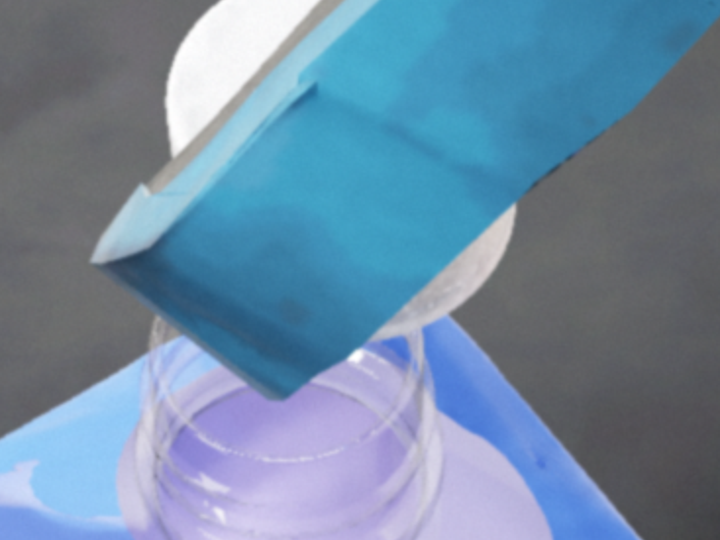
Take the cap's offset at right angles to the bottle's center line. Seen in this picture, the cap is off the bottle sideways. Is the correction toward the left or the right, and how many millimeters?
Toward the left, 6 mm
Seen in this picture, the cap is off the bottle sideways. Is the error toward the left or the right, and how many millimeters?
Toward the right, 6 mm
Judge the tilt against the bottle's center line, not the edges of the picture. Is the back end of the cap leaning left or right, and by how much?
Left, 7°
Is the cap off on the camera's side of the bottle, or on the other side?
the other side
